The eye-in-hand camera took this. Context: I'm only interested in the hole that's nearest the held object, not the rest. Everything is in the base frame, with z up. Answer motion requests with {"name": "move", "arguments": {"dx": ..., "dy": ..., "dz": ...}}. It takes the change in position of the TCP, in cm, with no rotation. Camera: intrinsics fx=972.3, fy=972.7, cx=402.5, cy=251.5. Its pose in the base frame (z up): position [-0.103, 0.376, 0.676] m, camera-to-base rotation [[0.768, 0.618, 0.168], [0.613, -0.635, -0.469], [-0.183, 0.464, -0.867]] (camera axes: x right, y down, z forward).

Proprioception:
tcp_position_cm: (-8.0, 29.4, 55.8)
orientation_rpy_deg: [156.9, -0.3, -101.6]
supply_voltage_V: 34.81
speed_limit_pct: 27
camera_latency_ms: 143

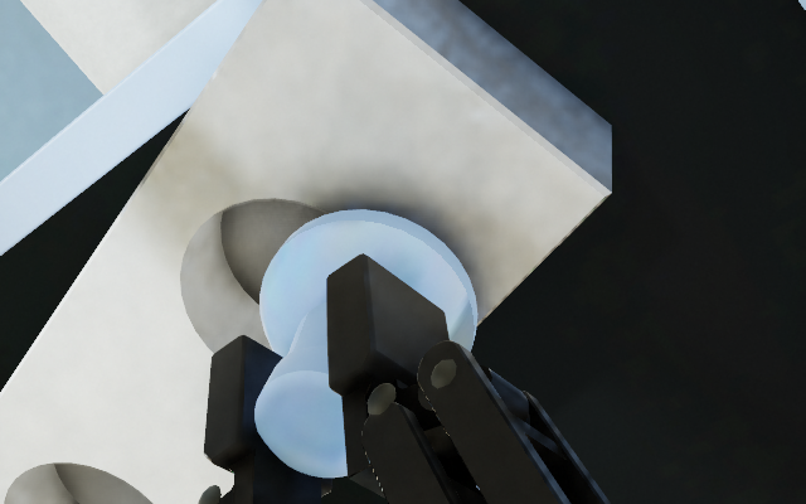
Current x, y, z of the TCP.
(-8.0, 29.4, 55.8)
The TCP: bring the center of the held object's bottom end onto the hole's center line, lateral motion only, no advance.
{"name": "move", "arguments": {"dx": -1.1, "dy": -0.9, "dz": 0.0}}
